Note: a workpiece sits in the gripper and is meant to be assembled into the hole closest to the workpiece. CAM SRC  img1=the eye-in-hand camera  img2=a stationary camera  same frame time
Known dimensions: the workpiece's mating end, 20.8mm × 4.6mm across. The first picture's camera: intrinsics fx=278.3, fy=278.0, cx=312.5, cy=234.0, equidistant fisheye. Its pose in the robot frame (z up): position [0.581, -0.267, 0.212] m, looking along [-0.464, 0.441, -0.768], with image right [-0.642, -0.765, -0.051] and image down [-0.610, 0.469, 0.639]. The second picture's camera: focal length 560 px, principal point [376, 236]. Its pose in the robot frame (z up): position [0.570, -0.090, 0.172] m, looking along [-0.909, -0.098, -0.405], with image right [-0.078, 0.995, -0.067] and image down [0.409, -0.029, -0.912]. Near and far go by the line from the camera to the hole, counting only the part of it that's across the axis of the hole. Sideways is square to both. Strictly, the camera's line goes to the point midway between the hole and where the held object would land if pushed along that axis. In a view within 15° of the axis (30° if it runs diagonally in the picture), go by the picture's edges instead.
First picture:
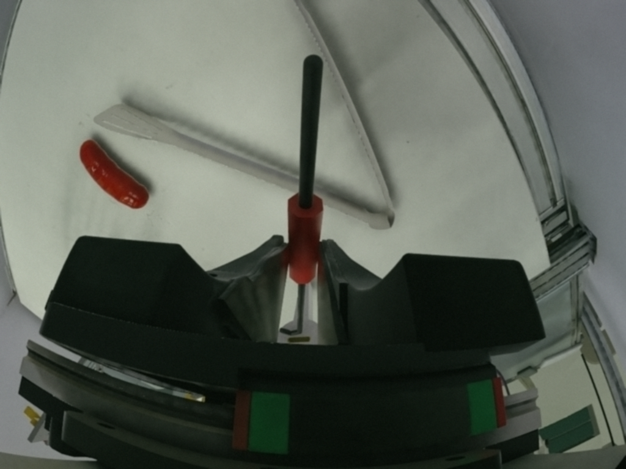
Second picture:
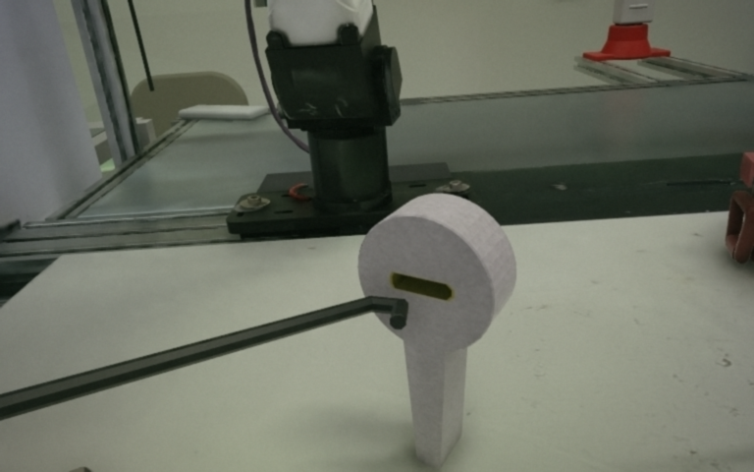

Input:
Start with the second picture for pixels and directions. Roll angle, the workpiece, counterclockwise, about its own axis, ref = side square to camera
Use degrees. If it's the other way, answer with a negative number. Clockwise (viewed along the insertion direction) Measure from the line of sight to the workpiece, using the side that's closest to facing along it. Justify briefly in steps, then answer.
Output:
Across its leading end, its midline runs from [406, 312] to [406, 297]
Square to the camera, that would run from [408, 312] to [404, 297]
So it's rolled about 25° clockwise
=> -25
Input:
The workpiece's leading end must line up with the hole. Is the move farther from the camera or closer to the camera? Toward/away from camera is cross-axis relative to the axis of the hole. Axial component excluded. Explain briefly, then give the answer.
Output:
The second picture: leading end at [406, 304], hole at [421, 286]
The first picture: leading end at [291, 334], hole at [298, 339]
Let g be the gap along the axis, d the offset away from the second picture's camera, and s the offset downward in the second picture
s ≈ 0.8 mm
In the second picture it looks 7.2 mm out along the axis: 0.64 g + 0.77 d = 7.2
In the first picture it looks -3.5 mm across the axis (right is positive): 0.94 d - 0.34 s = -3.5
Solving: g = 15.4 mm, d = -3.4 mm
=> farther
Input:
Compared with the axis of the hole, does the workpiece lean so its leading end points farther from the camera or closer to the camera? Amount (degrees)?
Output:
closer, 2 degrees
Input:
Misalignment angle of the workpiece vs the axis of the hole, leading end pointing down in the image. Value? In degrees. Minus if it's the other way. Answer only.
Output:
20
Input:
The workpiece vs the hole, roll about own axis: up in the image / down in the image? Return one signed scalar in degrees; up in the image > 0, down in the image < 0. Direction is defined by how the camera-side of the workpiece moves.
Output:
5
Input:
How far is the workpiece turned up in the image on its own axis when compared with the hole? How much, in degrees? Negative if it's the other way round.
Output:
5
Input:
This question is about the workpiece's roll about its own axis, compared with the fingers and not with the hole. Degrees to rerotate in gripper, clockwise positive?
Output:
+5°
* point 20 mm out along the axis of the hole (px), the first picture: [293, 329]
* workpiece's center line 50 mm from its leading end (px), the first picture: [290, 314]
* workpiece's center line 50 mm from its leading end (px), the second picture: [263, 347]
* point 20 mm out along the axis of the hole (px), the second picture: [390, 315]
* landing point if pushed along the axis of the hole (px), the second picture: [428, 282]
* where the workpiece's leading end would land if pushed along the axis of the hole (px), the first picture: [295, 341]
